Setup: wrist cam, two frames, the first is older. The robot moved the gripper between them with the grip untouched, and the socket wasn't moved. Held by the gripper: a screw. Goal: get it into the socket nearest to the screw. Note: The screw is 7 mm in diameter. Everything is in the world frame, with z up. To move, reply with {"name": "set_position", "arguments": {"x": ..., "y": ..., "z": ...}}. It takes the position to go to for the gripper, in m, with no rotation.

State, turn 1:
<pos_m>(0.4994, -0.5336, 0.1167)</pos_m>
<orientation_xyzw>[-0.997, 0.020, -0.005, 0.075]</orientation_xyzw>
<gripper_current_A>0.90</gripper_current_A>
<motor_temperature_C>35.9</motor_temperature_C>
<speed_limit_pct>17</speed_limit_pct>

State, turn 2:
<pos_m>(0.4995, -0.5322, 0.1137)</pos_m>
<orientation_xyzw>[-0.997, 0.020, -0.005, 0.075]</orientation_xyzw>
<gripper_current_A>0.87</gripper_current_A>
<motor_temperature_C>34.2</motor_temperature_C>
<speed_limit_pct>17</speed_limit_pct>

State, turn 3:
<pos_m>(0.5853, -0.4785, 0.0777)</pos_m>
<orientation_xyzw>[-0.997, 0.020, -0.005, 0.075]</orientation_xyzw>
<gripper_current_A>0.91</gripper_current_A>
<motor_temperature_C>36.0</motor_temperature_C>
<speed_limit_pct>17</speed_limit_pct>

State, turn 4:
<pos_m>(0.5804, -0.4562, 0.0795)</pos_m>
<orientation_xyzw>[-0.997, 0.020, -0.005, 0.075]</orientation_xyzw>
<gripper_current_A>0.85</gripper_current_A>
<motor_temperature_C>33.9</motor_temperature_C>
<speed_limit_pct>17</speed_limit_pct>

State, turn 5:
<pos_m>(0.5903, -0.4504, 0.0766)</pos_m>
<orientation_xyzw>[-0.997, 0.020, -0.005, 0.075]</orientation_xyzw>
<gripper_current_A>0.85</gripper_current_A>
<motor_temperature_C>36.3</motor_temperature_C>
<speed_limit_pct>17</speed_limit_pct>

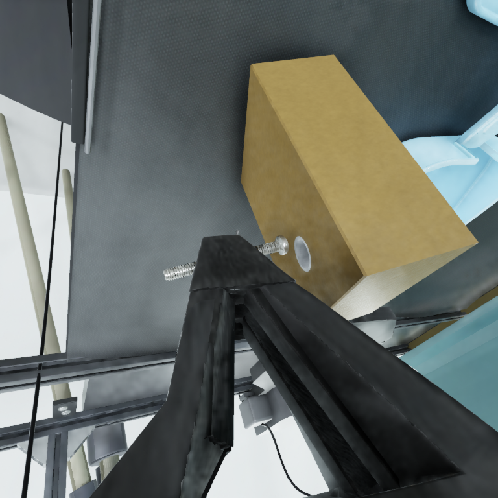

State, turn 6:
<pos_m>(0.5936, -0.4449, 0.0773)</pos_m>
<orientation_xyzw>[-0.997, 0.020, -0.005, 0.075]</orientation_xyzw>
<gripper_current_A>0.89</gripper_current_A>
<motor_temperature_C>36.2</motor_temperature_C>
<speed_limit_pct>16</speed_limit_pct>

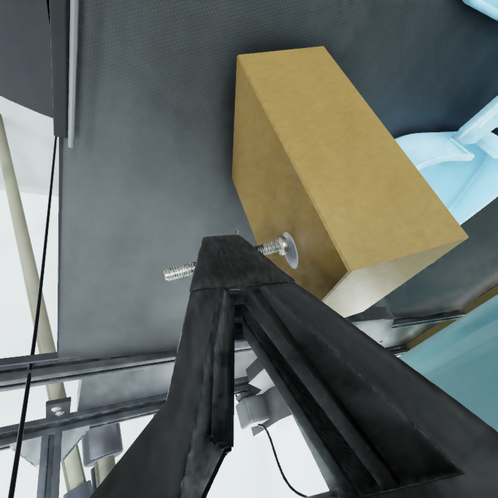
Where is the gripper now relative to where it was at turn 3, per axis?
(0.0083, 0.0336, -0.0004)
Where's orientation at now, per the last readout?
[-0.997, 0.020, -0.005, 0.075]
